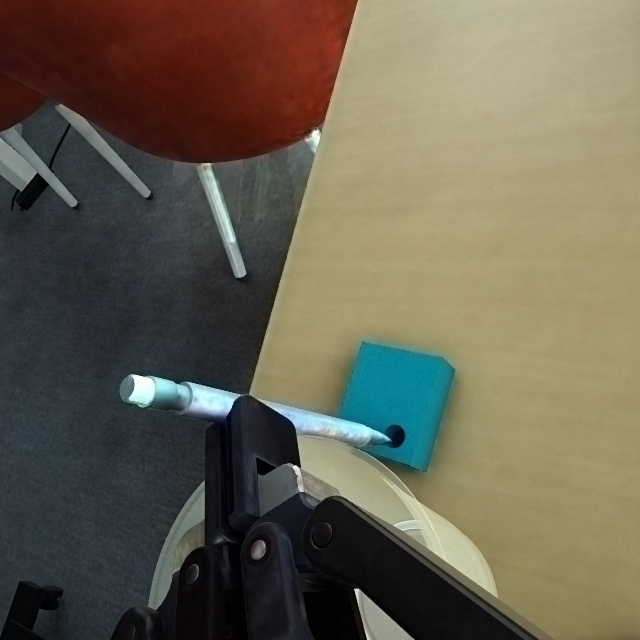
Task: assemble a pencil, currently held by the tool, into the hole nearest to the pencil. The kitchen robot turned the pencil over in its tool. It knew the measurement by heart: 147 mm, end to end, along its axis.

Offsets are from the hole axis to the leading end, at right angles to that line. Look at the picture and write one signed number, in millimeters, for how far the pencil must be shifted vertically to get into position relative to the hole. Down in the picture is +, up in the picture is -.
-3 mm
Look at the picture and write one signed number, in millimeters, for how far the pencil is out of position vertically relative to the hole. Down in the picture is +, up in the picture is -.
+3 mm
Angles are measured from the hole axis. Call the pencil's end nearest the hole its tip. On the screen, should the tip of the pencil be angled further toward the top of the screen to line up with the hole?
No
